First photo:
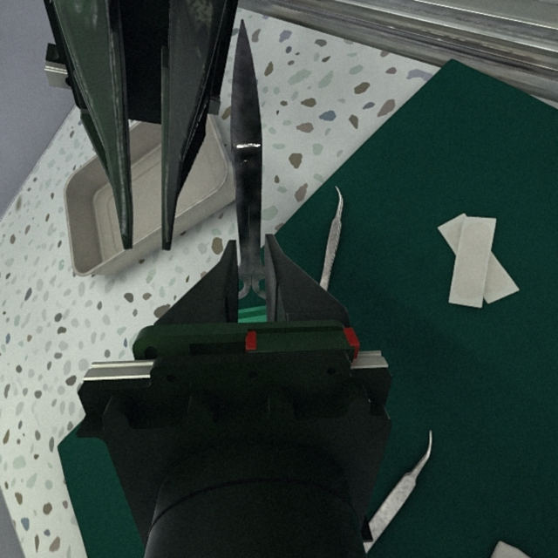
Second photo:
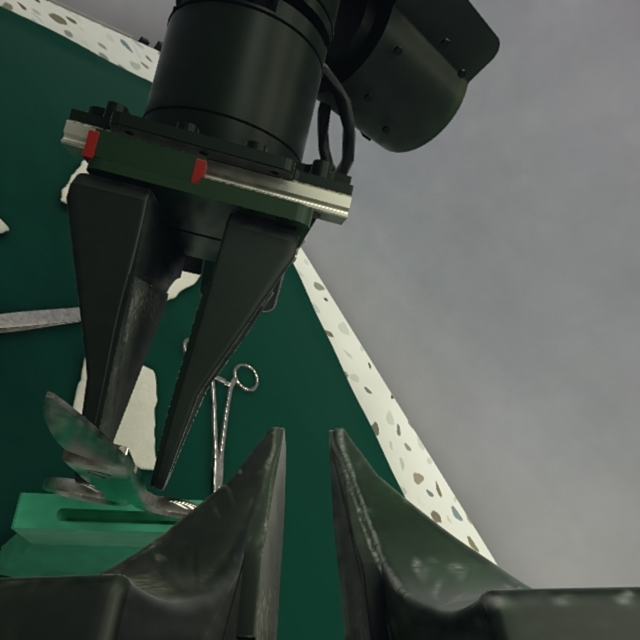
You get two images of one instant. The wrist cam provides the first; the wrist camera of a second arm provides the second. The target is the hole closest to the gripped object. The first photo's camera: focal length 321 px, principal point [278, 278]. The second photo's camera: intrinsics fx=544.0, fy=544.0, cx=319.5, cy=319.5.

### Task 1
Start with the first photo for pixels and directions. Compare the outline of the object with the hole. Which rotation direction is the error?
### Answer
Clockwise

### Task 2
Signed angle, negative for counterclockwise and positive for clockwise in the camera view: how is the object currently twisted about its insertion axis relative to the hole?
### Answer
8°

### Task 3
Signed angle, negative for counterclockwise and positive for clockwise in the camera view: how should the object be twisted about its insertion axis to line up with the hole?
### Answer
-8°

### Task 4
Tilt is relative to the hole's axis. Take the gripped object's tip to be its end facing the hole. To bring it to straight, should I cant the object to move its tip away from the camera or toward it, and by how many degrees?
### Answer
Tip away from the camera, 6°

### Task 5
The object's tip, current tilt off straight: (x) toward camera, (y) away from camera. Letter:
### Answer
x

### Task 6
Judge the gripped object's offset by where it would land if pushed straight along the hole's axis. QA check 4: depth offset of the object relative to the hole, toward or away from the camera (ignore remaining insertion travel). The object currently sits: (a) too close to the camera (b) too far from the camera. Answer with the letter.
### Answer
a
